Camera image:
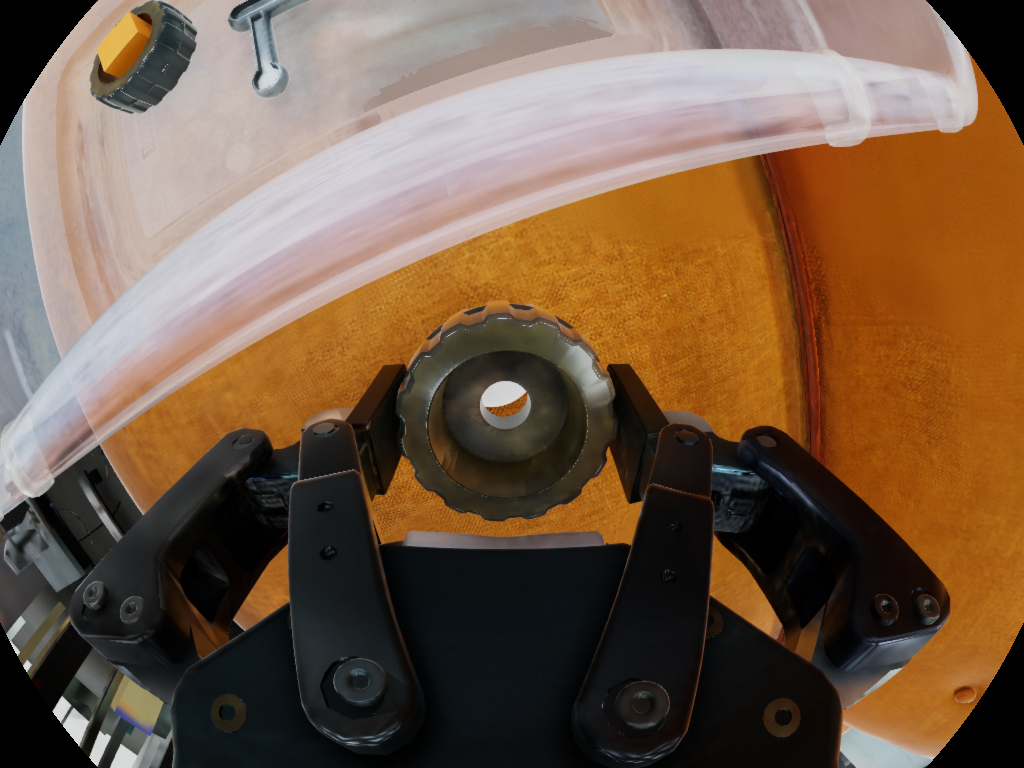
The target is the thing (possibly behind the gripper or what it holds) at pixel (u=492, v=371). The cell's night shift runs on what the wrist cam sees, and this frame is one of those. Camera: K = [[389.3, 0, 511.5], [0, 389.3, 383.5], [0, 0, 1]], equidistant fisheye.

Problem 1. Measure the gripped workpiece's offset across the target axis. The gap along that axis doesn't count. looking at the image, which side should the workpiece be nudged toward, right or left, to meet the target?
left
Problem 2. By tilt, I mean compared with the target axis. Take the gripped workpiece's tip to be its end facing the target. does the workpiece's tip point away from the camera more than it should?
yes
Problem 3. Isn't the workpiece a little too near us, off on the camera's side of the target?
No
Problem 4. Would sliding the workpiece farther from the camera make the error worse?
Yes
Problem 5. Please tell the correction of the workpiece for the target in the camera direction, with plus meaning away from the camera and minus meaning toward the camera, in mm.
-7.5 mm
